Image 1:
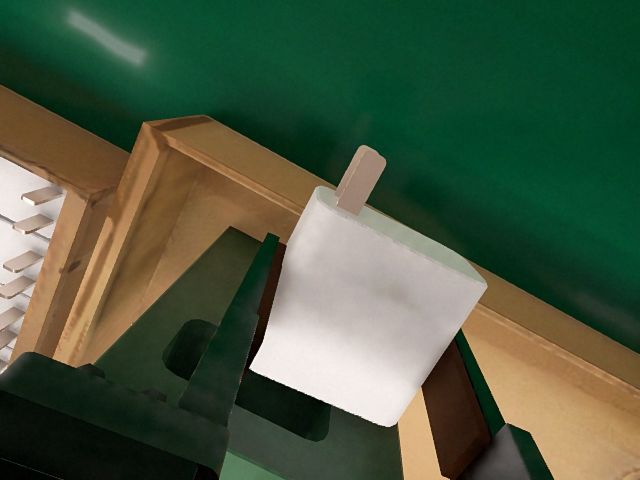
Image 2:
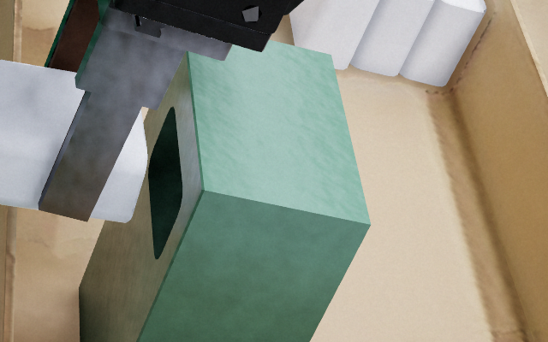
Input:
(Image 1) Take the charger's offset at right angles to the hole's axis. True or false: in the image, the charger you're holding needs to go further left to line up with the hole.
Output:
True
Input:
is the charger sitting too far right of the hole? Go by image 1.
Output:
yes
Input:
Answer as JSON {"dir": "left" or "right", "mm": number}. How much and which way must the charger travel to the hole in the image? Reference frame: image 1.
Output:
{"dir": "left", "mm": 16}
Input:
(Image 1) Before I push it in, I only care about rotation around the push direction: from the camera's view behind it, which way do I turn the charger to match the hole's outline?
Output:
Clockwise
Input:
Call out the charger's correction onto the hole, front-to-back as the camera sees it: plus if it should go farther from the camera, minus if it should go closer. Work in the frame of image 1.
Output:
-6 mm
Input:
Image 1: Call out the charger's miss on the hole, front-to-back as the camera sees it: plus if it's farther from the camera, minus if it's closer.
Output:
+6 mm
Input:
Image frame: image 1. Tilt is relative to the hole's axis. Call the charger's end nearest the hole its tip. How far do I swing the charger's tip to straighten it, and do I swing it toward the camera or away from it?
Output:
2.8°, away from the camera
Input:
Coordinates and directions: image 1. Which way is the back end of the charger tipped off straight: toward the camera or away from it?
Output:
The back end is tipped away from the camera.
